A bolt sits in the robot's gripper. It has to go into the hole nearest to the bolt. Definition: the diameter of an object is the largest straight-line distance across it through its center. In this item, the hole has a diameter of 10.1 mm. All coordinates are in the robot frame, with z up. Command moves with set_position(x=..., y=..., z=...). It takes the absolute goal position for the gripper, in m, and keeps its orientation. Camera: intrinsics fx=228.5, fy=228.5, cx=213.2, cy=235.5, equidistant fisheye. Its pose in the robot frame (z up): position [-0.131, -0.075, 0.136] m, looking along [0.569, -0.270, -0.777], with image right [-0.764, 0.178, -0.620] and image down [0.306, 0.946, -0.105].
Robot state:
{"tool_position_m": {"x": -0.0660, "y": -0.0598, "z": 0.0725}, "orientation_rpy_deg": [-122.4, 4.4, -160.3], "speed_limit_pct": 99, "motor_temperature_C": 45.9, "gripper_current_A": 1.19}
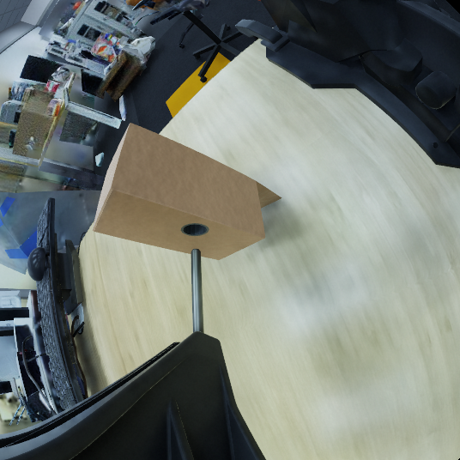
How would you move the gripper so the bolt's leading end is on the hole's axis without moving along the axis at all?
set_position(x=-0.0680, y=-0.0603, z=0.0749)
